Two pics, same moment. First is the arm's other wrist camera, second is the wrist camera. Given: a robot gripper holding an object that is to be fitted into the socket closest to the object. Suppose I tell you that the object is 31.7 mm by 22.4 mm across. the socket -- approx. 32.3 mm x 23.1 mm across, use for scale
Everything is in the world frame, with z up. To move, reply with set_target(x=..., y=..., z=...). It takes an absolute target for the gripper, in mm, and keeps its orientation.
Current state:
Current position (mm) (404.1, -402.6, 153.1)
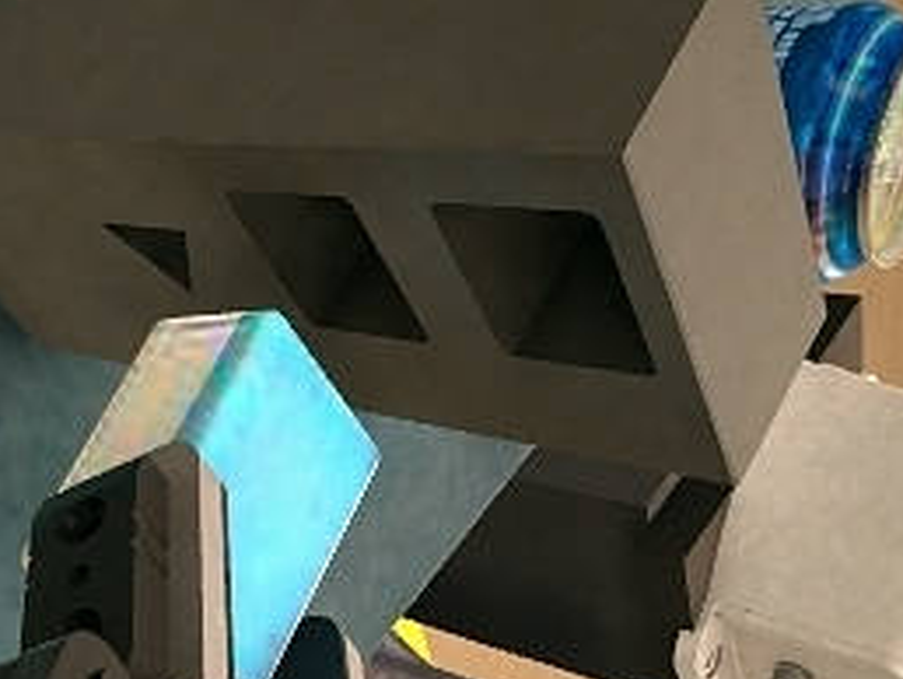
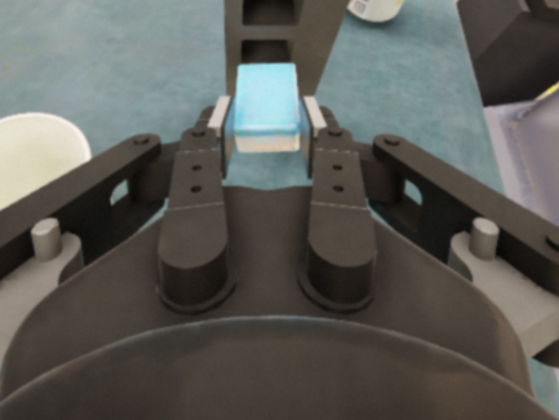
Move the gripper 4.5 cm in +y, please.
set_target(x=404.1, y=-357.6, z=153.1)
